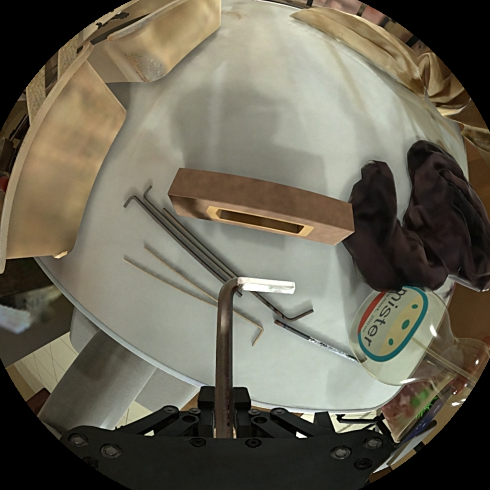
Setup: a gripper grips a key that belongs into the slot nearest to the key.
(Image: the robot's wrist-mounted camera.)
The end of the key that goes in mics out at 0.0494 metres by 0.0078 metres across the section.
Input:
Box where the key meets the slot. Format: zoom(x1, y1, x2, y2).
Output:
zoom(120, 190, 410, 480)
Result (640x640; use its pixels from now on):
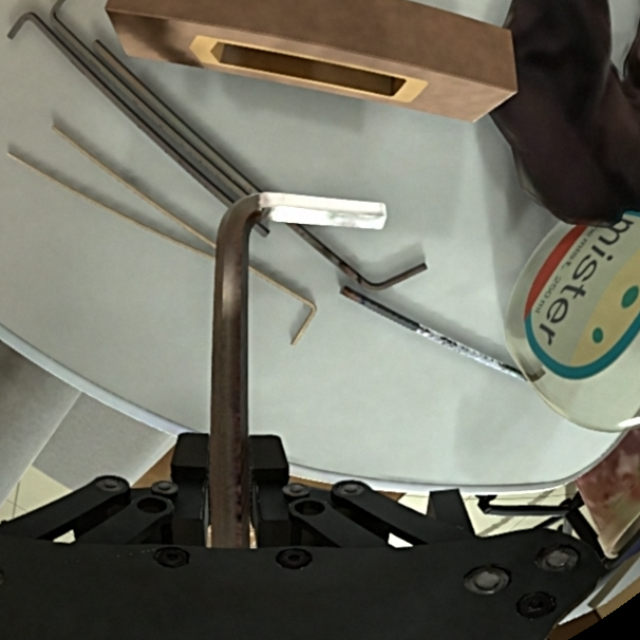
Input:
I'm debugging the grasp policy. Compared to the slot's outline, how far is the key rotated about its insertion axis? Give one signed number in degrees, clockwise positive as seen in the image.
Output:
2°
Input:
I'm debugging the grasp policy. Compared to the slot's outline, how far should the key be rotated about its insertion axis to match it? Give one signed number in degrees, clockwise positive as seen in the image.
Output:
-2°
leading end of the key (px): (303,194)
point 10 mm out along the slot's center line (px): (301,102)
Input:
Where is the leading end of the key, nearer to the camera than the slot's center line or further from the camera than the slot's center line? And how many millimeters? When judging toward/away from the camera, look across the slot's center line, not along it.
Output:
further, 23 mm
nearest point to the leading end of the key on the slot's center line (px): (290,174)
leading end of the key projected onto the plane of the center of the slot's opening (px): (317,105)
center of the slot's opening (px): (306,69)
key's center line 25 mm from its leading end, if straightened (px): (290,277)
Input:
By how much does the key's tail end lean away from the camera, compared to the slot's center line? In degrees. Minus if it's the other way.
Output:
-19
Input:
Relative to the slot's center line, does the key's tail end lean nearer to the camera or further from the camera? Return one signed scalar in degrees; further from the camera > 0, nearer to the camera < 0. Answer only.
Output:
-19
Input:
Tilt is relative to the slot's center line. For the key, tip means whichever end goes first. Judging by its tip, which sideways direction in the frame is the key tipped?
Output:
Left
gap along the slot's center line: 29 mm
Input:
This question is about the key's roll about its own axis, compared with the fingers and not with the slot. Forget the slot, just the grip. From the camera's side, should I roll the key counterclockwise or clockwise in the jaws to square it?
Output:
counterclockwise
